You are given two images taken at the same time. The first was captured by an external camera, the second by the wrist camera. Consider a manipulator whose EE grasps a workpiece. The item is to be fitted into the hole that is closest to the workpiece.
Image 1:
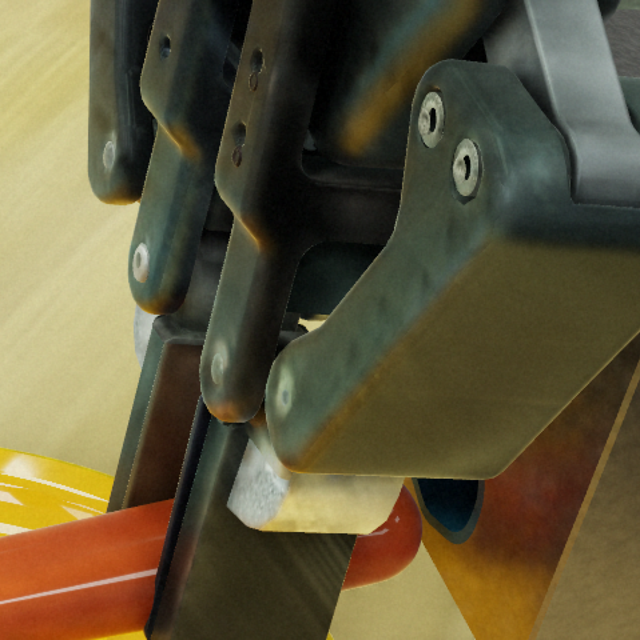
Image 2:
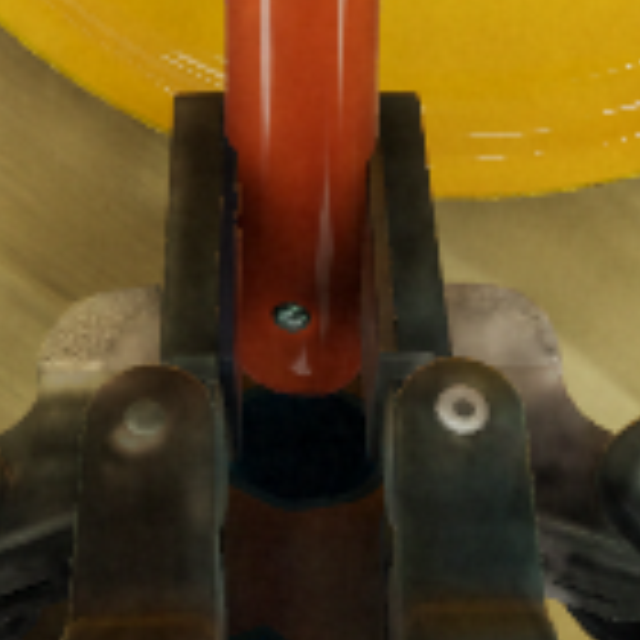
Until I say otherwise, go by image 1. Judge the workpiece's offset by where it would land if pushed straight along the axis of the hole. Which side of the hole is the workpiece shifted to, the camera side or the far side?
The far side, 4.2 mm.
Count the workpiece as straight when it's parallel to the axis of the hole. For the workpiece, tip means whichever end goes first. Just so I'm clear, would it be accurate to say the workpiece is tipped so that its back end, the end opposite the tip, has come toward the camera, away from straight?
No
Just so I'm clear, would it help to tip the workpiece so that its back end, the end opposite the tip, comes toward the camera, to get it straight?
Yes
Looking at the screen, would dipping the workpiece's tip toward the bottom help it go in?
Yes
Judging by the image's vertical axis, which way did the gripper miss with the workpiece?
Down
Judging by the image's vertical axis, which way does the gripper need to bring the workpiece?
Up
